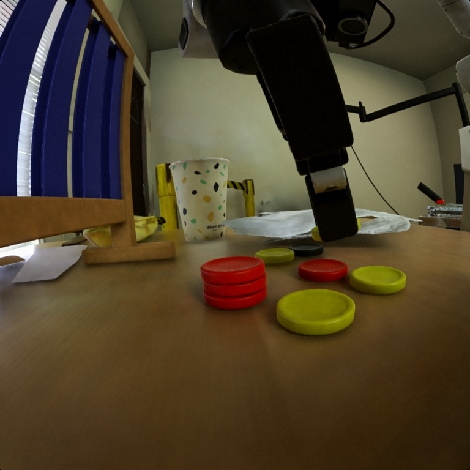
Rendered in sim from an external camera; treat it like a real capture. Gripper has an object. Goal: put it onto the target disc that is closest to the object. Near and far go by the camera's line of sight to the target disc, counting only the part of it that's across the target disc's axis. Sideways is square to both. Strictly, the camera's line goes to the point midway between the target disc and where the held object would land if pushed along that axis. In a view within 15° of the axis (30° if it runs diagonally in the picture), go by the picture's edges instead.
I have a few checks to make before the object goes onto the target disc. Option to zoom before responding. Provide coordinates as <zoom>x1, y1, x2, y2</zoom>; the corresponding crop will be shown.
<zoom>260, 180, 380, 300</zoom>
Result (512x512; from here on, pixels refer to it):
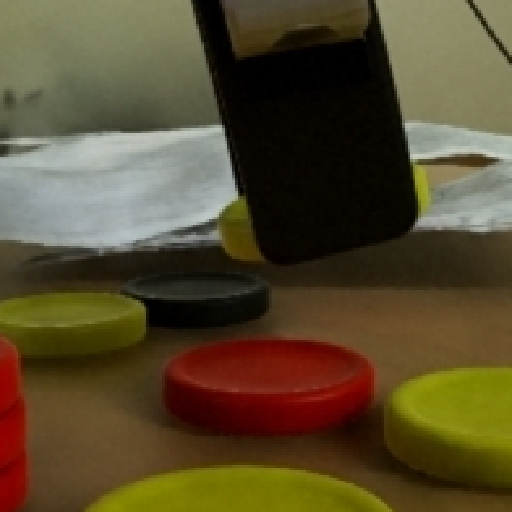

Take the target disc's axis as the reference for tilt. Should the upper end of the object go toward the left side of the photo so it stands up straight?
No

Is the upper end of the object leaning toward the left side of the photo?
Yes

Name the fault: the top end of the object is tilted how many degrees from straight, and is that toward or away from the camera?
6 degrees toward the camera

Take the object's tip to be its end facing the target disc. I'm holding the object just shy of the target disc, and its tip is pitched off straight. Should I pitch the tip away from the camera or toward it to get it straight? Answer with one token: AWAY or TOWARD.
TOWARD

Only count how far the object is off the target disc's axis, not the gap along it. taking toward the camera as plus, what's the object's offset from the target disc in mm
-5.8 mm

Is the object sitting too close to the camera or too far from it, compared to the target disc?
Too far

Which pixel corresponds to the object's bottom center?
(327, 226)

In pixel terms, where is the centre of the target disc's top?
(268, 363)

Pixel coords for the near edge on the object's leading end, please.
(333, 255)

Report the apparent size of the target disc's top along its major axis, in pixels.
214

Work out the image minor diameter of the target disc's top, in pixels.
61

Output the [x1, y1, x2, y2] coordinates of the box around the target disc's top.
[160, 336, 374, 397]

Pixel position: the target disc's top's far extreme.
(271, 336)

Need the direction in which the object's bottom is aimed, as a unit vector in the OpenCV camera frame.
[0.30, 0.94, 0.13]

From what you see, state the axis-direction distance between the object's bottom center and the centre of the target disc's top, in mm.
19.0

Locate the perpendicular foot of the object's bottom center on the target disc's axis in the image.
(267, 233)

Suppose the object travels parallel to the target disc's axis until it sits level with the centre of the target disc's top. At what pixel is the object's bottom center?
(327, 352)
